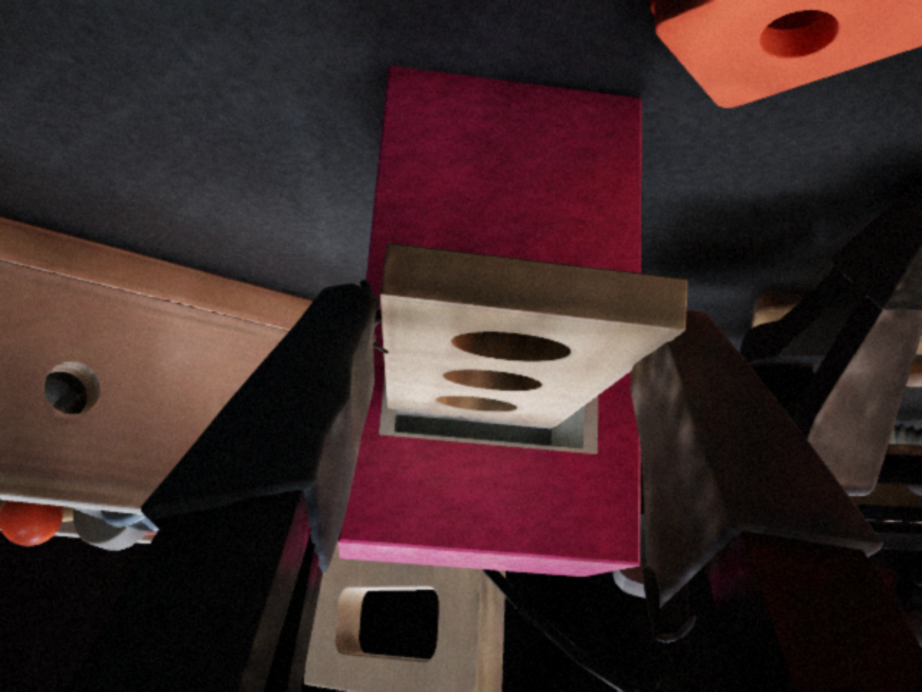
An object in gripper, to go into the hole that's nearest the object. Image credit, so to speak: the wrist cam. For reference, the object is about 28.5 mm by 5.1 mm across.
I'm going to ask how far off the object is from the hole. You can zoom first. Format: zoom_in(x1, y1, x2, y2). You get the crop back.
zoom_in(160, 110, 590, 540)
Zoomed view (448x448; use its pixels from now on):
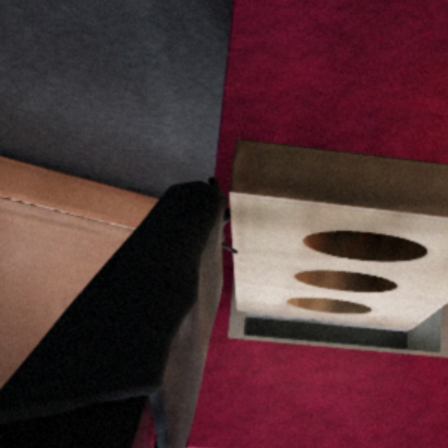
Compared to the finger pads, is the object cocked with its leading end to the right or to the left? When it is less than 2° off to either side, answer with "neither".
neither
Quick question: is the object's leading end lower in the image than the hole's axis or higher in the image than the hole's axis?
Higher
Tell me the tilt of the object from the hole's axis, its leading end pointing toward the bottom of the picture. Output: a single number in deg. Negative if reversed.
-5
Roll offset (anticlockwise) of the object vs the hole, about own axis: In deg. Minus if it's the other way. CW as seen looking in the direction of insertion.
-2
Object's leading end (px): (325,304)
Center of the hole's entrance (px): (344,316)
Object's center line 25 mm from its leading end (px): (341,276)
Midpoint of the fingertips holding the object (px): (365,229)
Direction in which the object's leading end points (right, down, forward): [-0.07, 0.22, 0.97]
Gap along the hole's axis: 2 mm
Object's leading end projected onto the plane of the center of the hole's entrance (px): (324,307)
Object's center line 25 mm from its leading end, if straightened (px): (350,261)
